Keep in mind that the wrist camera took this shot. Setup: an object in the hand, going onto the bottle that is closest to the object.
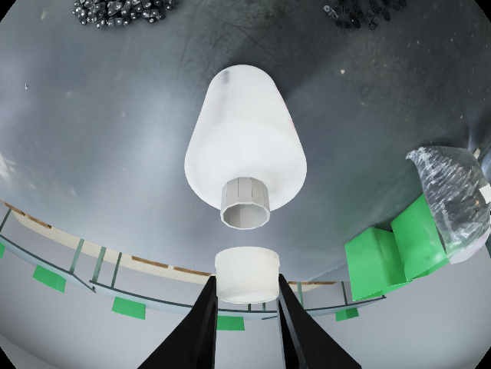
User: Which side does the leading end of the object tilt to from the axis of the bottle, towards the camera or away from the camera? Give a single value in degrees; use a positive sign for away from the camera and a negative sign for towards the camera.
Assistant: +2
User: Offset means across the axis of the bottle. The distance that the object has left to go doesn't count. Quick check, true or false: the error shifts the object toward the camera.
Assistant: False
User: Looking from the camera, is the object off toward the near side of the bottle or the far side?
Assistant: Far side
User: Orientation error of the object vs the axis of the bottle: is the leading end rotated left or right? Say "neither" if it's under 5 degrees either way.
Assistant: neither
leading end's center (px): [247, 259]
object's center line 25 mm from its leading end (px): [248, 297]
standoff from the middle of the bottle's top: 23.8 mm
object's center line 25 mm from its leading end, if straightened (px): [248, 297]
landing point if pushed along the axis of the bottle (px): [246, 227]
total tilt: 3 degrees
